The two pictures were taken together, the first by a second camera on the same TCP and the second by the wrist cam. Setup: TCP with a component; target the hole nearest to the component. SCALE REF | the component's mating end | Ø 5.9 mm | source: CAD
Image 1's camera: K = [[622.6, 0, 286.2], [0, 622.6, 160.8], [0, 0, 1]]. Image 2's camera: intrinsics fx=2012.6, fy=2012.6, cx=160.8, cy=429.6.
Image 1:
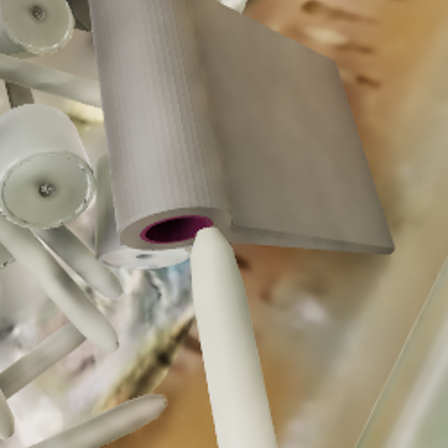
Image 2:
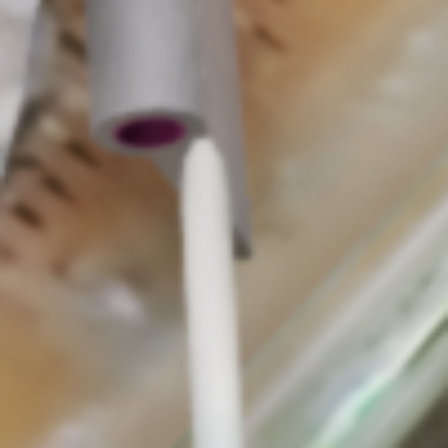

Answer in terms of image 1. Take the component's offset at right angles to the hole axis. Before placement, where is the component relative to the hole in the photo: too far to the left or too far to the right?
It's too far to the right.
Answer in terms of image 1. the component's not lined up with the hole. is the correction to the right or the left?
to the left
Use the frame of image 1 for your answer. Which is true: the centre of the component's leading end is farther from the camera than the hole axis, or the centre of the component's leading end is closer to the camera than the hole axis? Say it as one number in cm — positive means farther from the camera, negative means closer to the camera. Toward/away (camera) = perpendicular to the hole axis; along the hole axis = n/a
-0.61
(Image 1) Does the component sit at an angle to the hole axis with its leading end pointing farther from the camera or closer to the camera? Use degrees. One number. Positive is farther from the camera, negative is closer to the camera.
-2
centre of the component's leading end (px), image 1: (206, 227)
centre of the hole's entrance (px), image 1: (176, 230)
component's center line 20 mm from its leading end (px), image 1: (240, 405)
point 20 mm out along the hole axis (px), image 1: (204, 392)
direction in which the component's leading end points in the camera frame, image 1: [-0.23, -0.89, 0.39]
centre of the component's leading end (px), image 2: (202, 139)
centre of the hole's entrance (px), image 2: (150, 133)
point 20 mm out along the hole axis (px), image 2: (160, 284)
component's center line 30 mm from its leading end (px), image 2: (215, 375)
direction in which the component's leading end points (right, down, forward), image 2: [-0.05, -0.97, 0.24]
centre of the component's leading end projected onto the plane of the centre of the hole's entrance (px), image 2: (200, 119)
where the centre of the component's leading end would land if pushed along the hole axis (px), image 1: (202, 206)
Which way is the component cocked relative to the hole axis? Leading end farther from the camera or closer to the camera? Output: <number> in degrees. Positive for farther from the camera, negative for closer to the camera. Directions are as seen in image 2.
-1
